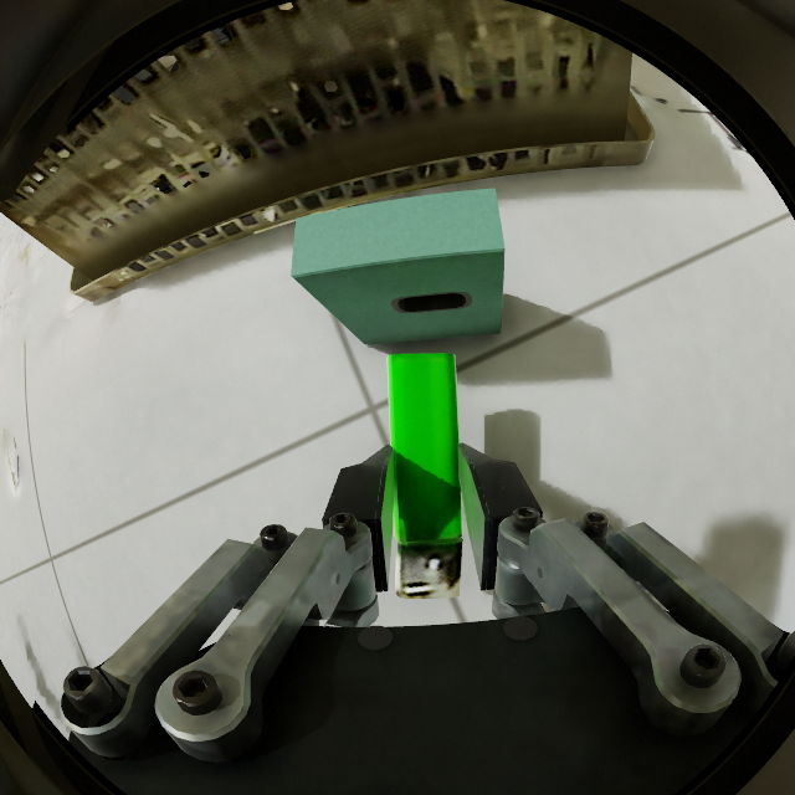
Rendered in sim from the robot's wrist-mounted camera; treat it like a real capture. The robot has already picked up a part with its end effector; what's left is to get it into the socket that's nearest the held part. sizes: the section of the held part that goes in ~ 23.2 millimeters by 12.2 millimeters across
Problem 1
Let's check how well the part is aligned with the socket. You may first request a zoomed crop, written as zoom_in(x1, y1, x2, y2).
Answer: zoom_in(200, 180, 630, 610)
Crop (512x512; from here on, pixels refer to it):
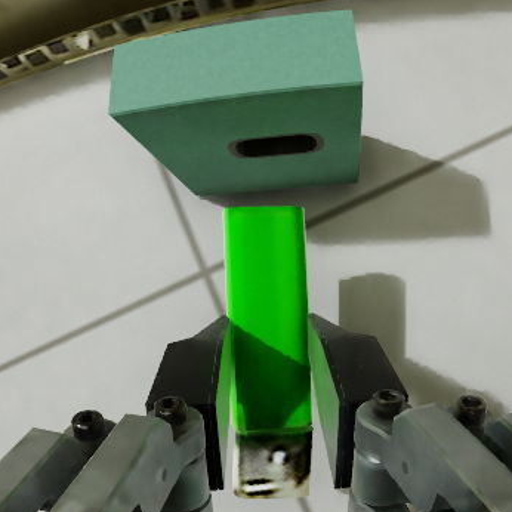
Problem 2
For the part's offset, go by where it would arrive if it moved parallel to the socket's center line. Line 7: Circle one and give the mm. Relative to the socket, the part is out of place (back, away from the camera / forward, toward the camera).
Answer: Forward, toward the camera, 6.3 mm
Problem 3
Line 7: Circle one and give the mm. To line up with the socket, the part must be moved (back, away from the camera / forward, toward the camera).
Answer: Back, away from the camera, 6.3 mm
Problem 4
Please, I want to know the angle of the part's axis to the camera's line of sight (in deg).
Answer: 80
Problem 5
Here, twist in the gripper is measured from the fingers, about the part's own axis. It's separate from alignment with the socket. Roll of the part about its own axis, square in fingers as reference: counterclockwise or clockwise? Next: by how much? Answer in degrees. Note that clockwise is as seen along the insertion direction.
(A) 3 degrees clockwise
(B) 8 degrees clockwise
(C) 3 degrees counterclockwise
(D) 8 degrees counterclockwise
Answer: B
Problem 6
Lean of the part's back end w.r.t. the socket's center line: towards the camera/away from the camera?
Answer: Away
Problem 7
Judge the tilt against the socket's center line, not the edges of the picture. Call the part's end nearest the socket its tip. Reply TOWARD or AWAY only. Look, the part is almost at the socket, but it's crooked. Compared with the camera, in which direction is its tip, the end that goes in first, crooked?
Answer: TOWARD
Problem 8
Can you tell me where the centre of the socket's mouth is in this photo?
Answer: x=276, y=146
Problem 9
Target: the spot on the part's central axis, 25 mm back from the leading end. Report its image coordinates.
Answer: x=266, y=297
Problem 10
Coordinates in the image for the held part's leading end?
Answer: x=263, y=210
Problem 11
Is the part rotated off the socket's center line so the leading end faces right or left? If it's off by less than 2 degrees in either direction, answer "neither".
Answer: neither
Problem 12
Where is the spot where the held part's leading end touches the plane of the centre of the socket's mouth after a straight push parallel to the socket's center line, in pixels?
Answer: x=260, y=138
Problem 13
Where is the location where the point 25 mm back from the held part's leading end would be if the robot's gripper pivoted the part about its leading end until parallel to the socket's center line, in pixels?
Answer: x=266, y=297
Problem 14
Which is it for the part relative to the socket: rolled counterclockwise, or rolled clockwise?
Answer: Clockwise
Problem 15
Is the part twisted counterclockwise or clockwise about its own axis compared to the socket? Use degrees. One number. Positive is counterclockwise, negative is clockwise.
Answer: -18
